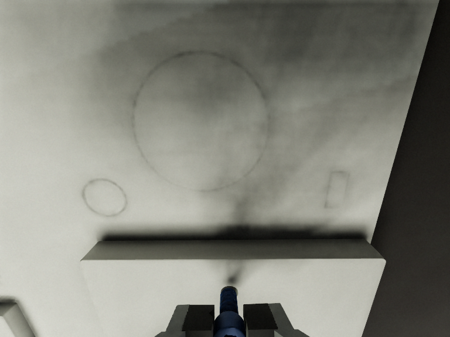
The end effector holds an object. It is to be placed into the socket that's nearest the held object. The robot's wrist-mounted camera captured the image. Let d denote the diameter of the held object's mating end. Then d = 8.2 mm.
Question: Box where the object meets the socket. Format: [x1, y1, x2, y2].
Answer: [200, 237, 300, 337]
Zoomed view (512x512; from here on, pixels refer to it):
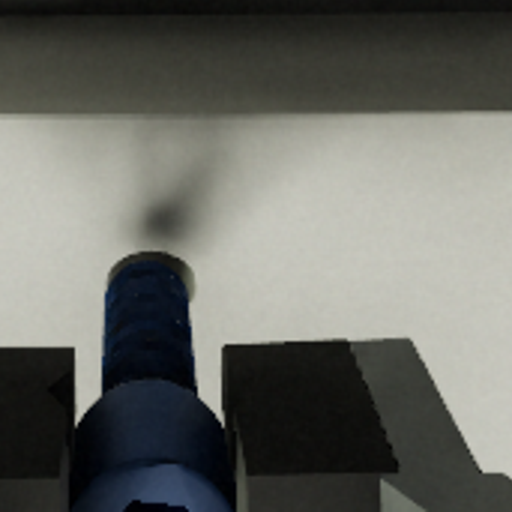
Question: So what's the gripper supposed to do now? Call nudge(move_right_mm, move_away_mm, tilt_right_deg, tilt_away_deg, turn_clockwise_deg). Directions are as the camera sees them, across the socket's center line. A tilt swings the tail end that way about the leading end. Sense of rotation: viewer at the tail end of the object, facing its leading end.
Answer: nudge(0.5, 4.0, 0, 23, 0)
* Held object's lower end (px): (146, 300)
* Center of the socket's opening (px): (151, 286)
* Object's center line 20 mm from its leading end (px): (147, 461)
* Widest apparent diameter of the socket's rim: 88 px
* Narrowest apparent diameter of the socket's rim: 64 px
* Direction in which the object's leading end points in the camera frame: [0.01, 0.06, 1.00]
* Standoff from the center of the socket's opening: 0.45 cm
